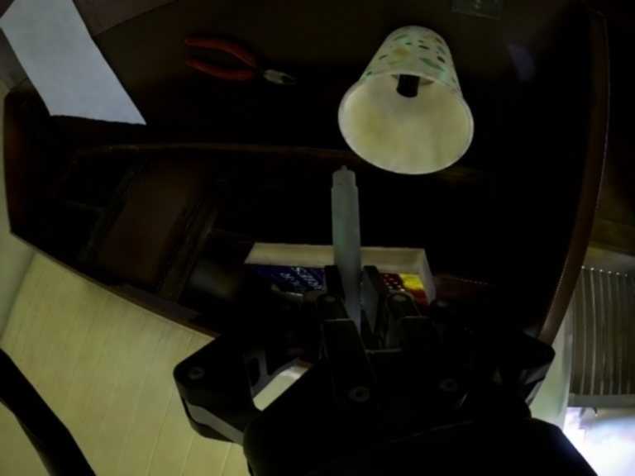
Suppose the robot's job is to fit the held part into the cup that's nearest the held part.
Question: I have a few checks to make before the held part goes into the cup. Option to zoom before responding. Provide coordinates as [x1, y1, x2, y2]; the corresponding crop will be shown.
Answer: [180, 20, 530, 370]
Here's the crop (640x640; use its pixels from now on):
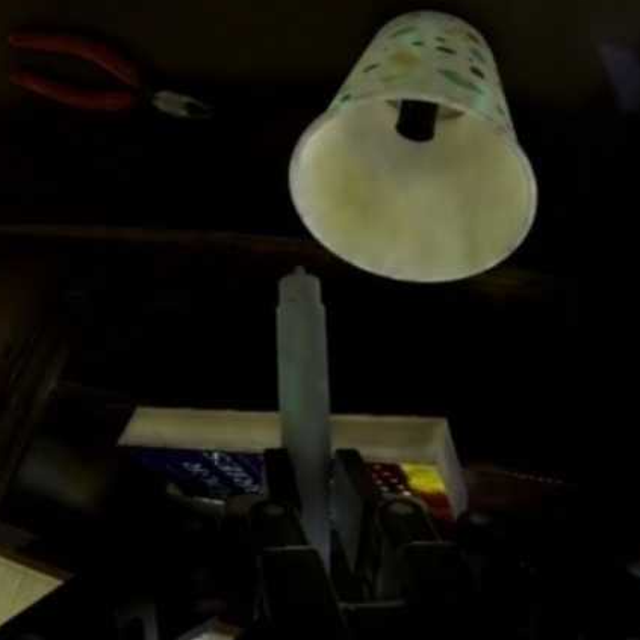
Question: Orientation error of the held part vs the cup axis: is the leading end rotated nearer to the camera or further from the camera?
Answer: nearer
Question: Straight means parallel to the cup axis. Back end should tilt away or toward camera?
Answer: toward
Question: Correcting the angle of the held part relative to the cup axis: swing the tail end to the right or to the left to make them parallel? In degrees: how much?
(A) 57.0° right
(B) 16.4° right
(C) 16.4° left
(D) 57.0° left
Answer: C
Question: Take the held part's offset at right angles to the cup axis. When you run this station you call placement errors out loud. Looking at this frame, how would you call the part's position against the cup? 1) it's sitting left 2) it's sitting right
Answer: 1
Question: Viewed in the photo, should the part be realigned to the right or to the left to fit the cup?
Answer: Right
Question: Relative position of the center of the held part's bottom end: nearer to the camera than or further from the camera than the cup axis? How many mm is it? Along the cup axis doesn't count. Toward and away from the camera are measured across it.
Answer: 16 mm further
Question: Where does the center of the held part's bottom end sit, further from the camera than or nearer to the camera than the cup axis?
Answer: further
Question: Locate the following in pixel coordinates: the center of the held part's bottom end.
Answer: x=298, y=266
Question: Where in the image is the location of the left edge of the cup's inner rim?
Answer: x=297, y=171
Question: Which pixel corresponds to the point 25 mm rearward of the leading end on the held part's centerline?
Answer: x=301, y=333
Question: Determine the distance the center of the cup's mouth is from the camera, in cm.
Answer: 20.6 cm
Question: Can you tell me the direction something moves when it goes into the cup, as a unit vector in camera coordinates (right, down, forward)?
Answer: [0.28, -0.86, 0.43]
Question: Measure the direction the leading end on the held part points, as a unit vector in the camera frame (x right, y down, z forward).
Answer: [0.00, -0.96, 0.27]
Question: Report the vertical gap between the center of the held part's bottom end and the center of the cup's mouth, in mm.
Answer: 31
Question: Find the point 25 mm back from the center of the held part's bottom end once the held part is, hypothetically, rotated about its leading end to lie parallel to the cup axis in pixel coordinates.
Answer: x=280, y=323
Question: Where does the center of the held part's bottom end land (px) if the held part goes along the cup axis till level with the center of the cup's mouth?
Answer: x=317, y=208
